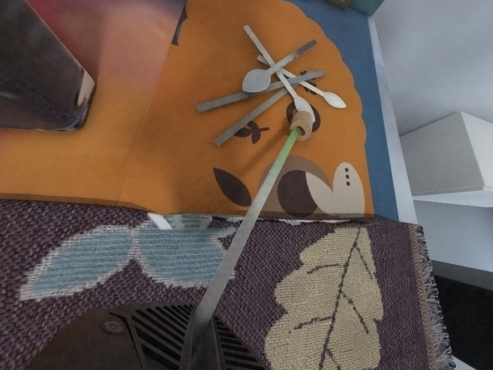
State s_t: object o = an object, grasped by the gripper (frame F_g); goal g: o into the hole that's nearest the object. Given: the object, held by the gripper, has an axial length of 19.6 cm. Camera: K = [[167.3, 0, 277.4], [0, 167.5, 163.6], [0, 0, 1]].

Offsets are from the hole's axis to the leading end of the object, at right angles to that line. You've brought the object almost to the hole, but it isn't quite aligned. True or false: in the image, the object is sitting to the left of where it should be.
True
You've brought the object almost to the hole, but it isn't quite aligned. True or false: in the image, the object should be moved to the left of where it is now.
False
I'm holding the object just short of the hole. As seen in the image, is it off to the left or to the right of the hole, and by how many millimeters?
To the left, 4.9 mm
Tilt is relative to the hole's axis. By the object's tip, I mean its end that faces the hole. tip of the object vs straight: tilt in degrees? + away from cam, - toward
-6°
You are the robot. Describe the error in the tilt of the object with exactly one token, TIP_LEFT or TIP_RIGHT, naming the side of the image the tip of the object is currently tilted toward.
TIP_RIGHT
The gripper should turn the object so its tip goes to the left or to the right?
So the tip goes to the left.
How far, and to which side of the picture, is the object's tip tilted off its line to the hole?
5° to the right
